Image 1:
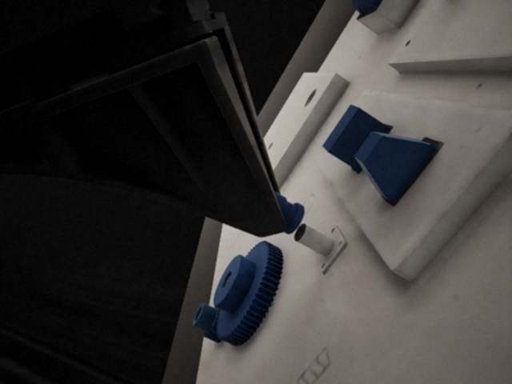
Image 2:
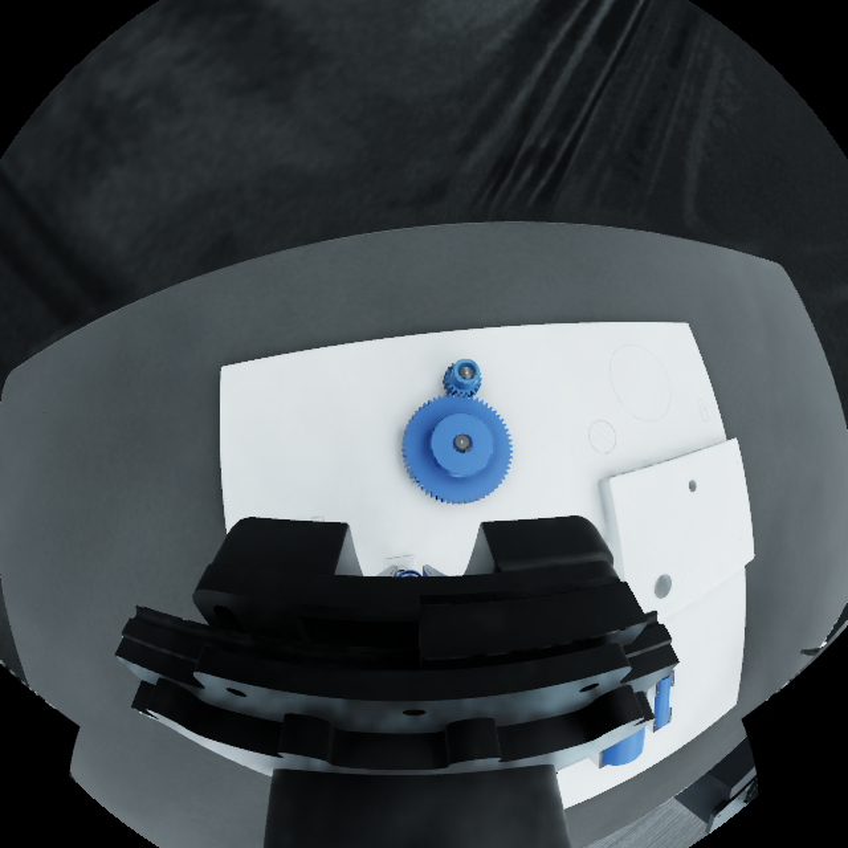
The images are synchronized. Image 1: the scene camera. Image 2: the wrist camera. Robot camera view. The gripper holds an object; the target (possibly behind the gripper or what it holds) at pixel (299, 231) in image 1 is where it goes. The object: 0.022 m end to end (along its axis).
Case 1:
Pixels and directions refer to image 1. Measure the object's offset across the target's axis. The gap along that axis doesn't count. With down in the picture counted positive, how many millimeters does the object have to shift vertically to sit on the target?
4 mm
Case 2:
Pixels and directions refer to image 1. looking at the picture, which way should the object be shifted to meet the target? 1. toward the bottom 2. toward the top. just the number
1
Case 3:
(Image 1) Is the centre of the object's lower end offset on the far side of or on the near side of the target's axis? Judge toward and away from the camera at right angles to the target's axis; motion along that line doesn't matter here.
Far side
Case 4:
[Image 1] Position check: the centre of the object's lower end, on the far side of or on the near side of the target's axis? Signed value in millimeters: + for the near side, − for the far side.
-2
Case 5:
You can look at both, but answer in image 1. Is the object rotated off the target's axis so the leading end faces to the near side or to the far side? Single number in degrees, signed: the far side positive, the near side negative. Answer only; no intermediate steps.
1.2
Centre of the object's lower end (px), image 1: (295,220)
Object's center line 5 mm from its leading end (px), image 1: (286,214)
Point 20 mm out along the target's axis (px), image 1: (259,210)
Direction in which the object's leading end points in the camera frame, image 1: [0.86, 0.47, 0.21]
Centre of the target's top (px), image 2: (402,577)
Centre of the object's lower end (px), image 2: (410,583)
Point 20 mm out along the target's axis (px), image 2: (402,585)
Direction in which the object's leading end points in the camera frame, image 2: [-0.05, 0.25, 0.97]
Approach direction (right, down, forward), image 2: [-0.07, 0.25, 0.97]
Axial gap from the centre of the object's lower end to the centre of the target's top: 3 mm
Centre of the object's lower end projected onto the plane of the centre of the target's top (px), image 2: (409,581)
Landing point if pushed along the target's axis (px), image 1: (301,223)
